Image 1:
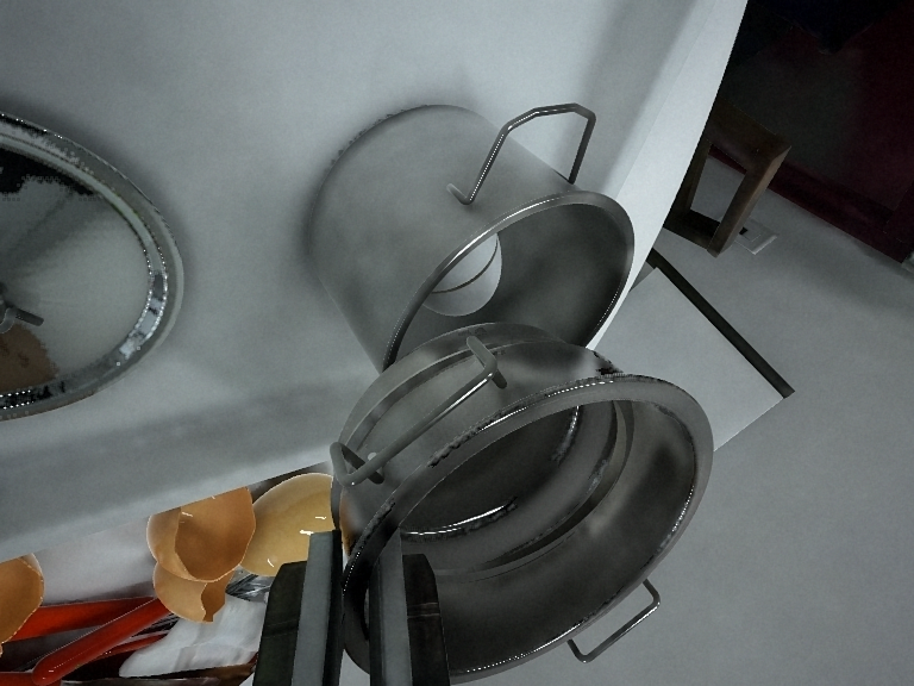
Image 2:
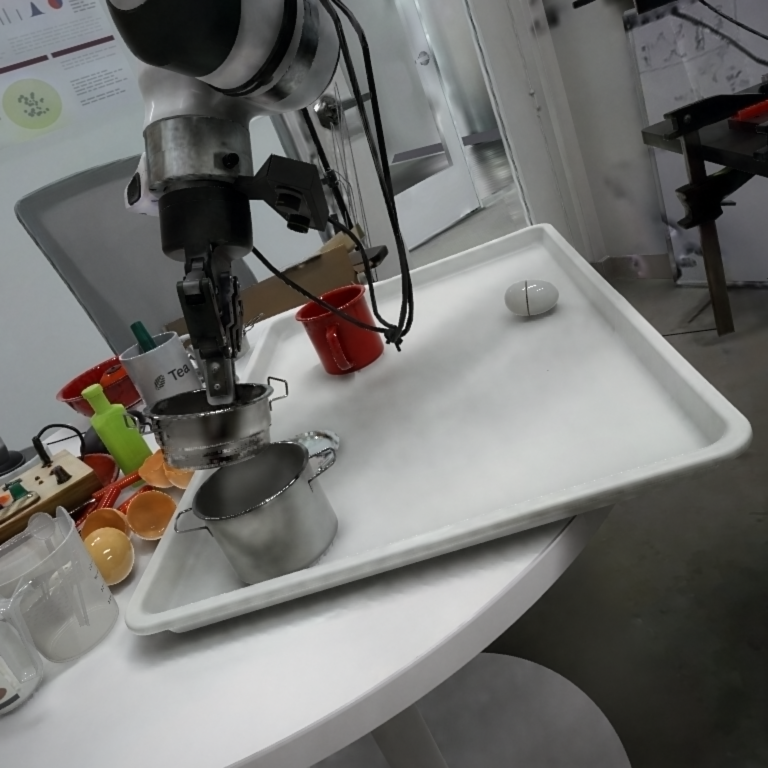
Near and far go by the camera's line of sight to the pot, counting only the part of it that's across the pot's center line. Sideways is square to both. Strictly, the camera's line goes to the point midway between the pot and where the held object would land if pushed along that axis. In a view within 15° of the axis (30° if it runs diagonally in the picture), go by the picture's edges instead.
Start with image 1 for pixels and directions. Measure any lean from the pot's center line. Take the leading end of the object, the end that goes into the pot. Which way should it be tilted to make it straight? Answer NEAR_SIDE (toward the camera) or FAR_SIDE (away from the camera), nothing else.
NEAR_SIDE

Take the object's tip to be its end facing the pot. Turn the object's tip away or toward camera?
toward

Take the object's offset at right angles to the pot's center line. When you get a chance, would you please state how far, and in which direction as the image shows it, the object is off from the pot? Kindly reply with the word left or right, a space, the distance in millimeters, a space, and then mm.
left 34 mm

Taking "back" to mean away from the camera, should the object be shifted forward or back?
forward

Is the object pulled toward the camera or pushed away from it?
pushed
